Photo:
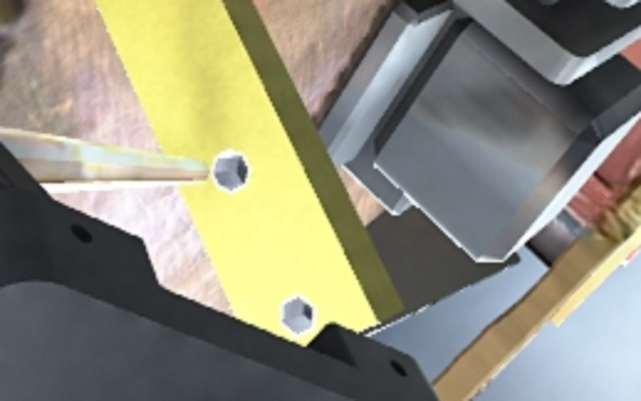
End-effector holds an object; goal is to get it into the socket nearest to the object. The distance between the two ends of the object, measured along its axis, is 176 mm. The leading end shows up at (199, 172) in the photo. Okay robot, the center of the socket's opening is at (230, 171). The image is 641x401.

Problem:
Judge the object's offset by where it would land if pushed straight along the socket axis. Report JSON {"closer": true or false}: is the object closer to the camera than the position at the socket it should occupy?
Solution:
{"closer": false}

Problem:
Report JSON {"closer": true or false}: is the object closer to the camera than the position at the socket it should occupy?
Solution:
{"closer": false}

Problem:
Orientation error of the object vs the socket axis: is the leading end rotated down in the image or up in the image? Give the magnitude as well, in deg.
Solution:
down, 4 deg

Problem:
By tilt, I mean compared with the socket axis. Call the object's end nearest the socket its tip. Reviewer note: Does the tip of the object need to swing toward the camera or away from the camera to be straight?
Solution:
The tip needs to swing 6° away from the camera.

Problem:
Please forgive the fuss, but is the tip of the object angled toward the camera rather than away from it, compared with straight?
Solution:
Yes
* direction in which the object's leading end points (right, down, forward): [0.53, 0.16, 0.84]
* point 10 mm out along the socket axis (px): (214, 172)
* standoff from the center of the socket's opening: 9 mm
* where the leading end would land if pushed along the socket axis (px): (214, 171)
